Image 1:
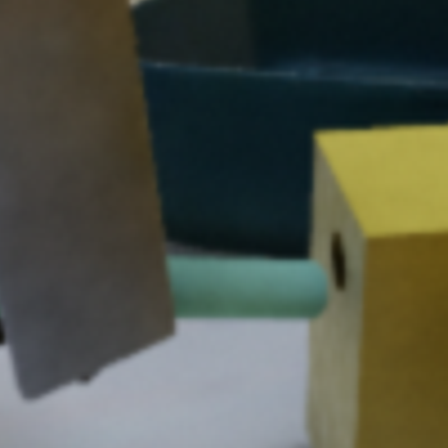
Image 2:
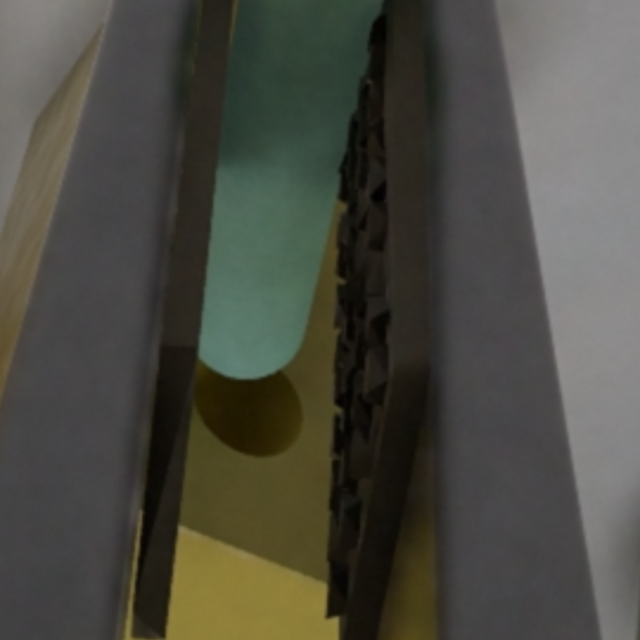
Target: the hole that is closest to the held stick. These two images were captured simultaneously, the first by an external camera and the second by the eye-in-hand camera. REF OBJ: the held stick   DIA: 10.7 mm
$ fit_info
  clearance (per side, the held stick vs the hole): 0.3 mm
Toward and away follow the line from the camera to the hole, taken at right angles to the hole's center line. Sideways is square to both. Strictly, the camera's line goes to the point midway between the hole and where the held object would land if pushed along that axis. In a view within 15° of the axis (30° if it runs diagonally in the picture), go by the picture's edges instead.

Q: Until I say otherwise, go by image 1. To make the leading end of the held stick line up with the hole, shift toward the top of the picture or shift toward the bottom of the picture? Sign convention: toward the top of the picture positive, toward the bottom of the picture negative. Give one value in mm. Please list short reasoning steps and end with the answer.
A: Leading end at x=311, y=290, hole at x=338, y=261
Gap along the axis ≈ 5.8 mm
Pushed straight in, it lands at x=342, y=287
Its miss has a component of 26.4 px toward the bottom of the picture
Scale that way ≈ 5.48 px/mm
Offset = 26.4 / 5.48 = 4.8 mm
So: +4.8
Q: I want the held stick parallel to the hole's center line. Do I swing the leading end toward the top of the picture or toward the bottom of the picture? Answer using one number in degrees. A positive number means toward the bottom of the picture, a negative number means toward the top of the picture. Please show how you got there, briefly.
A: Leading end at x=311, y=290
20 mm back along its center line: x=221, y=288
If it were straight, that would be at x=204, y=299
The difference has a component of 9.6 px toward the top of the picture
At about 5.75 px/mm, that's 9.6 / 5.75 = 1.7 mm
Its tail end leans asin(1.7 / 20) = 5° that way, so its leading end points toward the bottom of the picture
So: -5
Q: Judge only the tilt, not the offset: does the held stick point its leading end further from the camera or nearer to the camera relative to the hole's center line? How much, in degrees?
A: Further, 27 deg
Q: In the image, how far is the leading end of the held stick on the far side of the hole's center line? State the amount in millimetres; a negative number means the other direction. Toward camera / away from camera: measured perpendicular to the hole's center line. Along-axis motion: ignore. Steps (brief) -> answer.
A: Image 1: leading end at x=311, y=290, hole at x=338, y=261
Image 2: leading end at x=245, y=324, hole at x=248, y=401
Let g be the gap along the axis, d the offset away from image 1's camera, and s the offset downward in image 1
s ≈ 4.8 mm
In image 1 it looks 5.4 mm out along the axis: 0.98 g + 0.21 d = 5.4
In image 2 it looks -4.9 mm across the axis (right is positive): 0.53 d - 0.85 s = -4.9
Solving: g = 5.8 mm, d = -1.5 mm
So: -1.5
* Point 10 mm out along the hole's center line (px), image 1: x=286, y=265
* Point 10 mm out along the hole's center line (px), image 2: x=300, y=343
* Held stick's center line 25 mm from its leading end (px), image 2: x=268, y=211
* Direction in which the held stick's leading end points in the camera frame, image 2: [-0.16, 0.49, 0.86]
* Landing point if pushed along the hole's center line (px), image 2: x=216, y=358
